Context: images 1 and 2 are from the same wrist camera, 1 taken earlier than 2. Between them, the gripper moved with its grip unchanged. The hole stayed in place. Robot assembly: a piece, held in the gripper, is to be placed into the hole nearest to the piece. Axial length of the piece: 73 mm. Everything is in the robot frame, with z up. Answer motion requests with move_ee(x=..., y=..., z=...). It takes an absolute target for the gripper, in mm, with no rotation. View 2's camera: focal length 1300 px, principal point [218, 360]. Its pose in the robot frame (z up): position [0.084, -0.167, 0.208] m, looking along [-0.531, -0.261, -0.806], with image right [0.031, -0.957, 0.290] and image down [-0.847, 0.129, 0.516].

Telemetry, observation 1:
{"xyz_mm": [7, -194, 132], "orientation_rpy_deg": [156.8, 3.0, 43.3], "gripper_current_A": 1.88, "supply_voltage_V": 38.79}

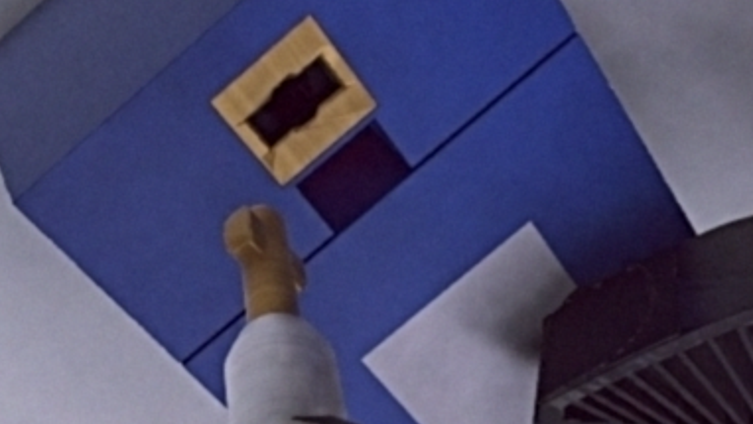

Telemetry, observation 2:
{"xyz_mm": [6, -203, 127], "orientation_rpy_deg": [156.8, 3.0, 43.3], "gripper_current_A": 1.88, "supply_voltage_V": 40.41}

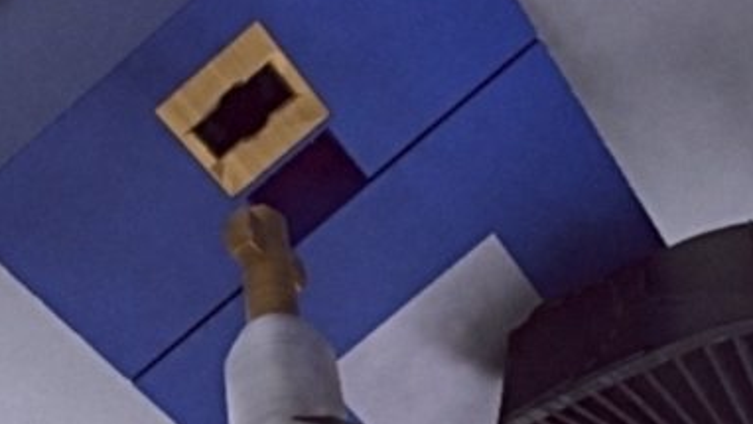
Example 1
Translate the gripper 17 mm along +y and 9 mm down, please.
move_ee(x=6, y=-186, z=118)
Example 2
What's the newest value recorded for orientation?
[156.8, 3.0, 43.3]
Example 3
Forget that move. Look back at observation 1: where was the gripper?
[7, -194, 132]
